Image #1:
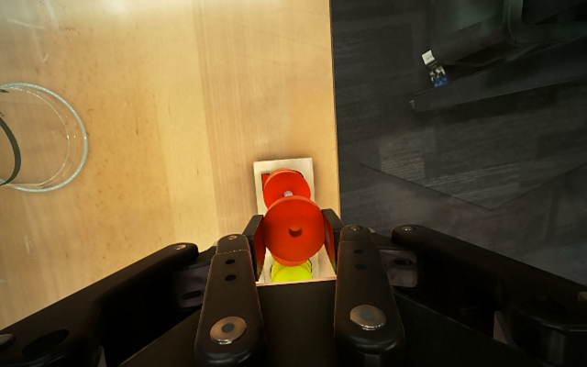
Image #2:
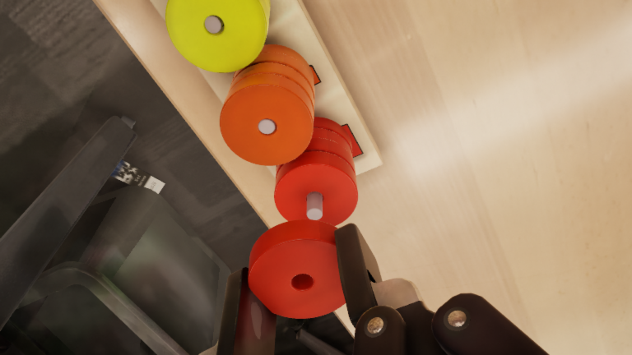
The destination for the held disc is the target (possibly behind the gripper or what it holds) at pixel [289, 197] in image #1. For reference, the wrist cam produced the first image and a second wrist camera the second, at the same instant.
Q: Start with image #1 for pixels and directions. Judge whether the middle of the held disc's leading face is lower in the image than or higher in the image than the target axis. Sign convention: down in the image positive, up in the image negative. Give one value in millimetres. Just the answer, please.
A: 9.6
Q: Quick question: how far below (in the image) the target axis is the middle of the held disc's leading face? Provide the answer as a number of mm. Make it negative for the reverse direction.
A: 9.6
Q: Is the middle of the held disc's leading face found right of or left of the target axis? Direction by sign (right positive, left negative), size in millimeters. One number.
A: 0.2
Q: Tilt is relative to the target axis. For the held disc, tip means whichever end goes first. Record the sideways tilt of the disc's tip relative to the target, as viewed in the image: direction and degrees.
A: Right, 4°
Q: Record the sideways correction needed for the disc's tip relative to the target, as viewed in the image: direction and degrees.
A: Left, 4°
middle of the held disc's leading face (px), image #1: (293, 225)
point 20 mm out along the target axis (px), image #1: (291, 204)
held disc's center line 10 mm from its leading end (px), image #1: (294, 231)
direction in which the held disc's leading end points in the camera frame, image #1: [-0.01, -0.16, 0.99]
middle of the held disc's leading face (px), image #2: (302, 260)
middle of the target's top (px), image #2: (314, 214)
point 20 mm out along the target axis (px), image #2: (314, 248)
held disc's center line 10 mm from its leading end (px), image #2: (304, 281)
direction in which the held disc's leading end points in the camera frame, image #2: [-0.06, -0.54, 0.84]
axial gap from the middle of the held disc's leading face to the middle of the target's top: 35.0 mm
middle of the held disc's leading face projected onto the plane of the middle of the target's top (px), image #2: (304, 198)
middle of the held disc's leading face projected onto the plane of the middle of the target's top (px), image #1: (289, 210)
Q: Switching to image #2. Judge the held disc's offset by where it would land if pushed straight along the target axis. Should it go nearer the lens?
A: No
